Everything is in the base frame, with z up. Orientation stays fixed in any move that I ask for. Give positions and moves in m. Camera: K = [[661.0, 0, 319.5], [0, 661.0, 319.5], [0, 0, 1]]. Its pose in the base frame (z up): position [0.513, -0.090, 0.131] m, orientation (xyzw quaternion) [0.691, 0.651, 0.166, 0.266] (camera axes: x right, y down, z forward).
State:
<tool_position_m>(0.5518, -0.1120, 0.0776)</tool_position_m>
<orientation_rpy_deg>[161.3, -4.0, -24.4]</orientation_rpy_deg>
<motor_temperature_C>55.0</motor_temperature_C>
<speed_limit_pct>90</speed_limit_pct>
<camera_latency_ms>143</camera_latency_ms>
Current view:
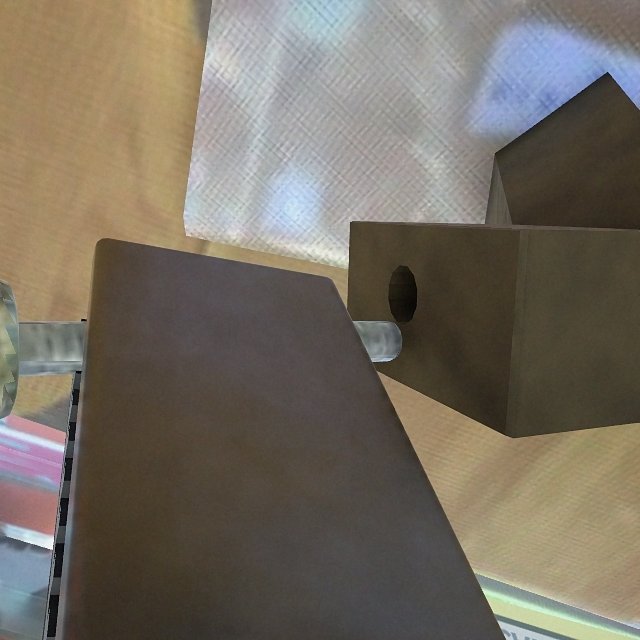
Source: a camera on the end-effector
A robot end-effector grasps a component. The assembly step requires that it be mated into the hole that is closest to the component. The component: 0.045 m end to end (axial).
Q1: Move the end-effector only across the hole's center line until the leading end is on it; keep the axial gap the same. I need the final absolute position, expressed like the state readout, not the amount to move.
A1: (0.5475, -0.1123, 0.0742)

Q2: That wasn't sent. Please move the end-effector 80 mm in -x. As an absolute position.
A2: (0.4718, -0.1120, 0.0776)
